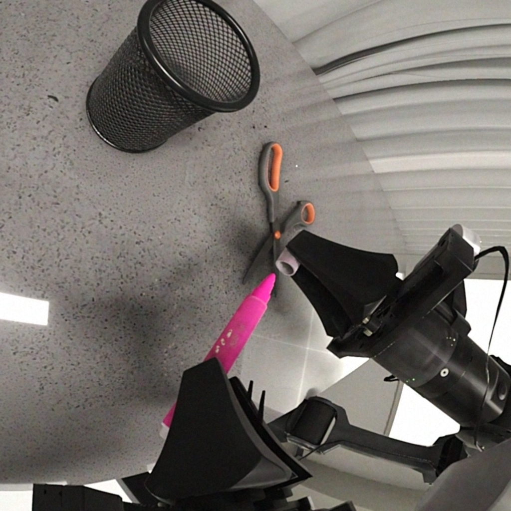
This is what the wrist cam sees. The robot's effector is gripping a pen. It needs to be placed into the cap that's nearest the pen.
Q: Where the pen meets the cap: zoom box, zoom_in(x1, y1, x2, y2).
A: zoom_in(220, 240, 320, 340)
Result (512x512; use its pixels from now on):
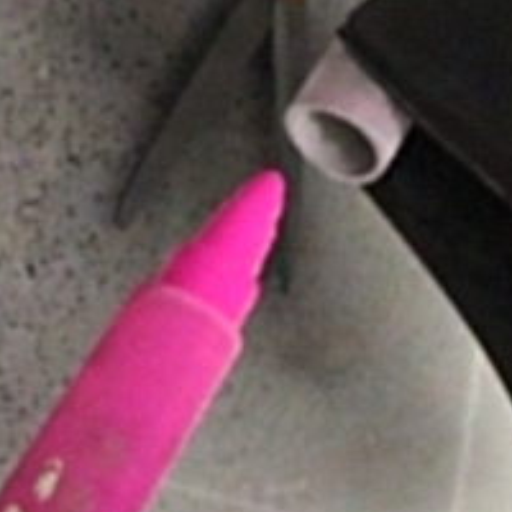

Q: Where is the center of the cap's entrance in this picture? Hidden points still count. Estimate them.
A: (335,144)

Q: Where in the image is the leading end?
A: (275,174)

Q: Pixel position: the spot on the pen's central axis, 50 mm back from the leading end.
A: (84,485)

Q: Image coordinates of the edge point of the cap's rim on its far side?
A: (321,165)

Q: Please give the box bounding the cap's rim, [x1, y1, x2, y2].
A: [294, 110, 378, 177]

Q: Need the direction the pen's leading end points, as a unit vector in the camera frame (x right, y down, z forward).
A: [0.47, -0.68, 0.57]

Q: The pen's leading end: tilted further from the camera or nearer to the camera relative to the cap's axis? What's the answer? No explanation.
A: Further

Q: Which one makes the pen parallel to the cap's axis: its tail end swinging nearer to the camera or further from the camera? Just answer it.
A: Further

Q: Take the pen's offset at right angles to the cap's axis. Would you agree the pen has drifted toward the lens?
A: No

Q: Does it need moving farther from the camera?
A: No.

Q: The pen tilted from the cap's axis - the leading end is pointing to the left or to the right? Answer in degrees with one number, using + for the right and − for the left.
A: -2

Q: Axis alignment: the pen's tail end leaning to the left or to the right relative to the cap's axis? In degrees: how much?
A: Right, 2°
